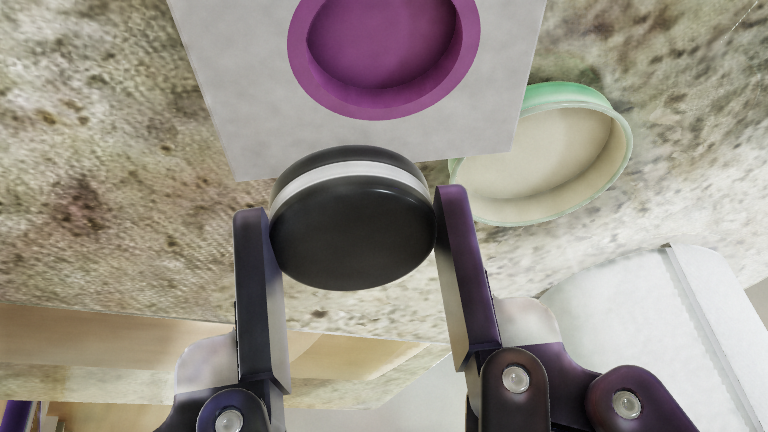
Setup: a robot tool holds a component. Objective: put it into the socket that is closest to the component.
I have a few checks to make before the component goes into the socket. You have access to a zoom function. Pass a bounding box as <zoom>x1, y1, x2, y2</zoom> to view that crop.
<zoom>150, 0, 520, 370</zoom>
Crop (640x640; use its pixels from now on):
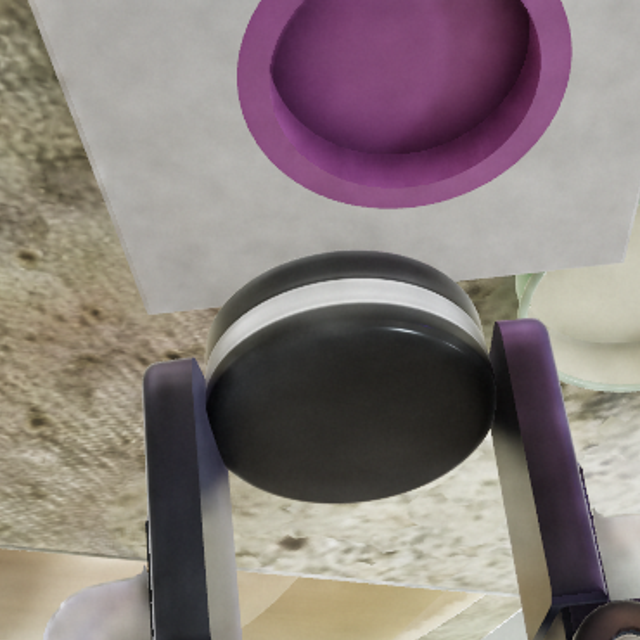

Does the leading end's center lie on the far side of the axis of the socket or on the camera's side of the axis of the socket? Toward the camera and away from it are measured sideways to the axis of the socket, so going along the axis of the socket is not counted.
Far side

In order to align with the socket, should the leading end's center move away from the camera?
No

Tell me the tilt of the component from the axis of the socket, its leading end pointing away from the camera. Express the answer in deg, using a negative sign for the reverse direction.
4
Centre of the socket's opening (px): [406, 84]
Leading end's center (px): [345, 350]
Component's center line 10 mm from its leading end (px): [351, 403]
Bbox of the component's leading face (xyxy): [206, 247, 480, 432]
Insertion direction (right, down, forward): [-0.12, -0.80, 0.59]
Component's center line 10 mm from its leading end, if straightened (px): [351, 406]
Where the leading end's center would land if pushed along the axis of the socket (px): [327, 187]
